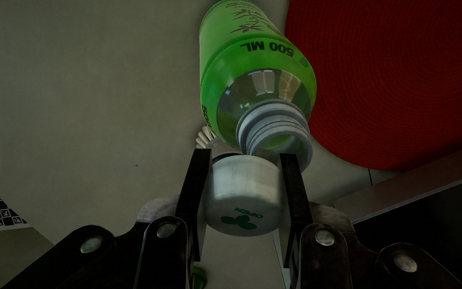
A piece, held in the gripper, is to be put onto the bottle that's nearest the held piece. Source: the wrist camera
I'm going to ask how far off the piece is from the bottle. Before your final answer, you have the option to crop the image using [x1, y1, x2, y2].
[150, 50, 370, 270]
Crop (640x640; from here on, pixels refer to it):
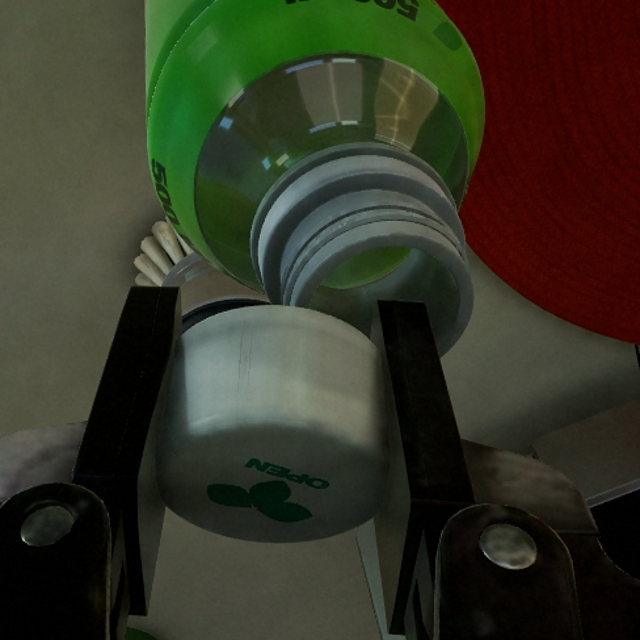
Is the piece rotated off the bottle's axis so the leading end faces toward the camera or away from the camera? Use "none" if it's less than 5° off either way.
Toward
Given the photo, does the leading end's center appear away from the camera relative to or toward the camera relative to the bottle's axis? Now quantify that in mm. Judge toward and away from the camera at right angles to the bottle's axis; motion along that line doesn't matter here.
Away, 0.5 mm
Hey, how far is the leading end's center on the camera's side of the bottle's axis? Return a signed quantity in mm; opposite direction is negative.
-0.5
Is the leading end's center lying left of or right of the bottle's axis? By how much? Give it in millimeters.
Left, 16.4 mm
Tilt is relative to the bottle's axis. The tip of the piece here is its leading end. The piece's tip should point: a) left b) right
a
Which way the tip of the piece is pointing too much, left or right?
It points too much to the right.
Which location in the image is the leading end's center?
[274, 374]
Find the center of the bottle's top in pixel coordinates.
[384, 313]
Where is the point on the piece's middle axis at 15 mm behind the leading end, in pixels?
[272, 474]
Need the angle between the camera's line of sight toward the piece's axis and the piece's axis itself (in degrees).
53°
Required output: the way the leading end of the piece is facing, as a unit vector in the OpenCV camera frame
[0.05, -0.72, 0.69]
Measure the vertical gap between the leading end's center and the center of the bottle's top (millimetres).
5.8 mm
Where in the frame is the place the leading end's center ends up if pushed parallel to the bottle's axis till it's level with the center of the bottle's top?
[269, 348]
